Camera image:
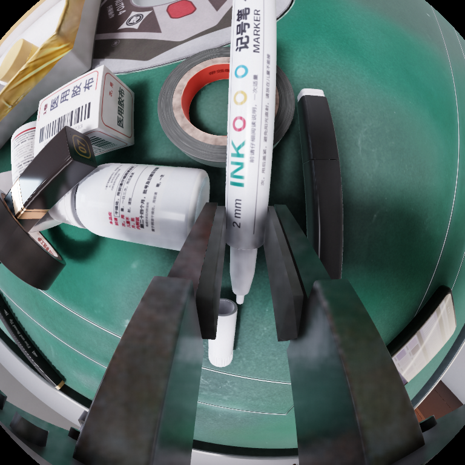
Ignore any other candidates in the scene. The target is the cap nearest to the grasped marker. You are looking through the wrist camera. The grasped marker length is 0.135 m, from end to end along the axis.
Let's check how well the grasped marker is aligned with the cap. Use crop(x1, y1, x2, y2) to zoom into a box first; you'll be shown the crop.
crop(170, 220, 300, 350)
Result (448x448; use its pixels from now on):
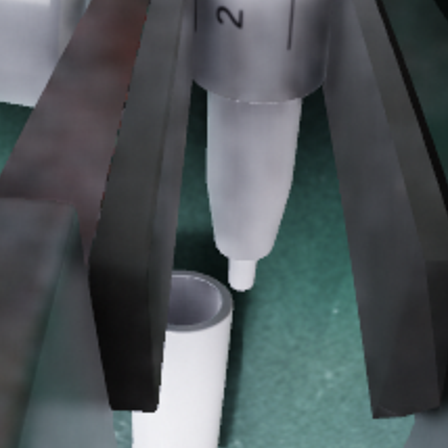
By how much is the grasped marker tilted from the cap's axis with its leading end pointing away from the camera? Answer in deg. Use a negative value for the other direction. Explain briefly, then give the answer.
If it were straight, the grasped marker would be seen about 53° from end-on
It's seen about 46° from end-on
Its tail end leans 53 - 46 = 7° towards the camera, so its leading end points away from the camera
Answer: 7
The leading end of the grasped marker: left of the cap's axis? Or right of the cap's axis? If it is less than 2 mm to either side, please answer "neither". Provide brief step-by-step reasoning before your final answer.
Leading end at [240, 288], cap at [181, 299]
Gap along the axis ≈ 6.1 mm
Pushed straight in, it lands at [237, 322]
Its miss has a component of 57.9 px right
Scale that way ≈ 7.25 px/mm
Offset = 57.9 / 7.25 = 8.0 mm
Answer: right
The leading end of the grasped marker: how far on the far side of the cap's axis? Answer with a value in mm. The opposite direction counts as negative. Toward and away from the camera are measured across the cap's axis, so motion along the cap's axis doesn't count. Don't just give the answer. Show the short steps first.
Leading end at [240, 288], cap at [181, 299]
Gap along the axis ≈ 6.1 mm
Pushed straight in, it lands at [237, 322]
Its miss has a component of 19.4 px towards the camera
Scale that way ≈ 4.46 px/mm
Offset = 19.4 / 4.46 = 4.3 mm
Answer: -4.3
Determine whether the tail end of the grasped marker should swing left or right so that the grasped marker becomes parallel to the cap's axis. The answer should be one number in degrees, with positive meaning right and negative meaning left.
1
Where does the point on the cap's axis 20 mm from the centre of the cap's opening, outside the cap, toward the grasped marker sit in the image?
[186, 177]
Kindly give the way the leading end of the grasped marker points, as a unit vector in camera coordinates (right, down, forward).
[-0.03, 0.91, 0.42]
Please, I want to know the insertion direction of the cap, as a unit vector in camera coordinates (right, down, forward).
[-0.06, 0.95, 0.31]
